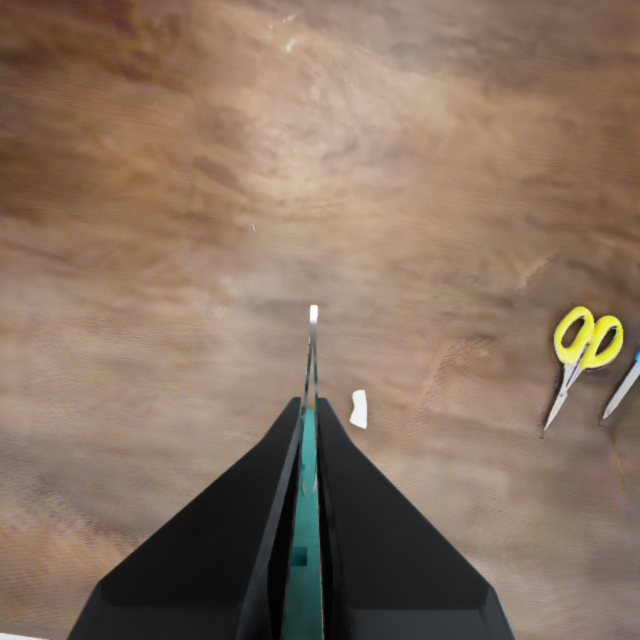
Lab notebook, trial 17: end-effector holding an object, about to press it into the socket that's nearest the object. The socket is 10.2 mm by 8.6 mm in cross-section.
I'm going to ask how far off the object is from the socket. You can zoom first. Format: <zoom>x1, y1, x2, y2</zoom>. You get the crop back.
<zoom>190, 410, 420, 640</zoom>
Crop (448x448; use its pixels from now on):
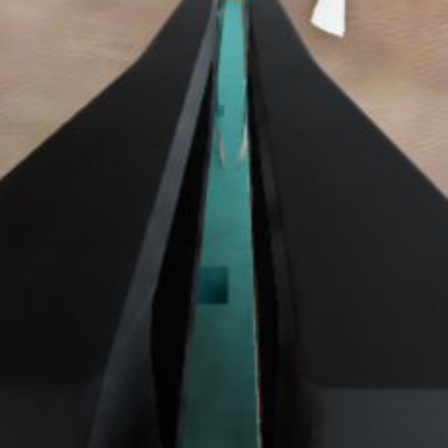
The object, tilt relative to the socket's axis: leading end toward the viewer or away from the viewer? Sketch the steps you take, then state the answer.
If it were straight, the object would be seen about 48° from end-on
It's seen about 37° from end-on
Its tail end leans 48 - 37 = 11° toward the viewer, so its leading end points away from the viewer
Answer: Away
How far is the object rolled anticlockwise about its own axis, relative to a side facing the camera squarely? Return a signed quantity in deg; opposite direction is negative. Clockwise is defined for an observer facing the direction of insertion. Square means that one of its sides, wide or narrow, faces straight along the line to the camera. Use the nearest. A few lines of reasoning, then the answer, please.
Across its leading end, its midline runs from (218, 163) to (240, 163)
Square to the camera, that would run from (218, 162) to (240, 163)
So it's rolled about 1° anticlockwise
Answer: 1
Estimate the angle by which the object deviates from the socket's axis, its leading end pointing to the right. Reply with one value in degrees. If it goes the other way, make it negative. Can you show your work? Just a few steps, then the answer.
Leading end at (229, 163)
30 mm back along its center line: (232, 53)
If it were straight, that would be at (235, 33)
The difference has a component of 2.1 px to the left
At about 5.21 px/mm, that's 2.1 / 5.21 = 0.4 mm
Its tail end leans asin(0.4 / 30) = 1° that way, so its leading end points to the right
Answer: 1
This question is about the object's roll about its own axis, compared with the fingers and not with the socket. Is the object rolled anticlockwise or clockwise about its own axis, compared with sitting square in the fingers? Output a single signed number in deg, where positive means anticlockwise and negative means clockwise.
1
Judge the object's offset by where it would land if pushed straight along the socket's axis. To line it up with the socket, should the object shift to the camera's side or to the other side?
the camera's side
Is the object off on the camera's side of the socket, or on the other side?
the other side
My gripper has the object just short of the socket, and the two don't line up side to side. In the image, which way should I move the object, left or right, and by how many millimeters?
Left, 4.1 mm
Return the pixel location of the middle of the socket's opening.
(204, 284)
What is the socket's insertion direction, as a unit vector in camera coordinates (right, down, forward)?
[-0.05, 0.97, 0.22]
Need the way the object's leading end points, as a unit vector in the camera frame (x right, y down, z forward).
[-0.04, 0.91, 0.41]
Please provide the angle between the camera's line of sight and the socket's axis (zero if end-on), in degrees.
40
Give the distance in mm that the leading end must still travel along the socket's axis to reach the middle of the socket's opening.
29.2 mm
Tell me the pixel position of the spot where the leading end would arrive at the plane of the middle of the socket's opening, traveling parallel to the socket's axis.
(224, 276)
